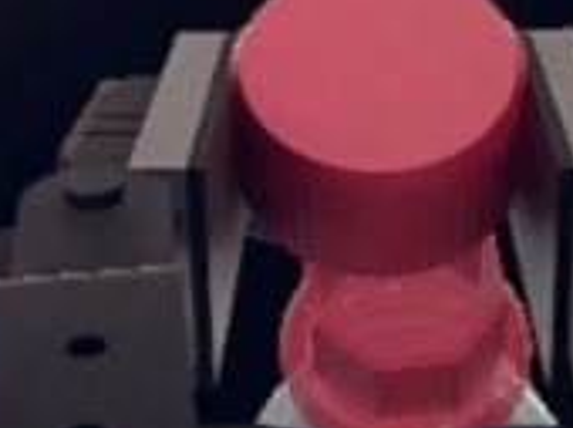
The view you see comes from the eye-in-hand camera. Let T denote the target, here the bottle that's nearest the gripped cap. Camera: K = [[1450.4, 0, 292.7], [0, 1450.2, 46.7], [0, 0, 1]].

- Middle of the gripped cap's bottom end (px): x=377, y=154
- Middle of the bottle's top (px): x=403, y=278
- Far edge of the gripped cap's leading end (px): x=375, y=45
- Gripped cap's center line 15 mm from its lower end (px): x=377, y=65
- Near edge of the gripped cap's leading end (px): x=380, y=278
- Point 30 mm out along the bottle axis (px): x=400, y=128
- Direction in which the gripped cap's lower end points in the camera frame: [0.05, 0.64, 0.76]
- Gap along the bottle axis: 24.8 mm
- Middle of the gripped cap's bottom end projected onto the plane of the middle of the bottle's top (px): x=382, y=275
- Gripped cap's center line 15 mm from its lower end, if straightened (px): x=374, y=66
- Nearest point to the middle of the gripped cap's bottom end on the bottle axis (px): x=401, y=158
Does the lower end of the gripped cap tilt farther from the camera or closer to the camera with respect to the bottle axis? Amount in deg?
Closer, 1°
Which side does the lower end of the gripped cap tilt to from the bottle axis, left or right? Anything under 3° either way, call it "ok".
ok
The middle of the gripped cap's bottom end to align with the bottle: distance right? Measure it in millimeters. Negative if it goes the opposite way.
2.5
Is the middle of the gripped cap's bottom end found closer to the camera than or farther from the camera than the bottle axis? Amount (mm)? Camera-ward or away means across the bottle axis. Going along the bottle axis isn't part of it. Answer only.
Farther, 0.5 mm
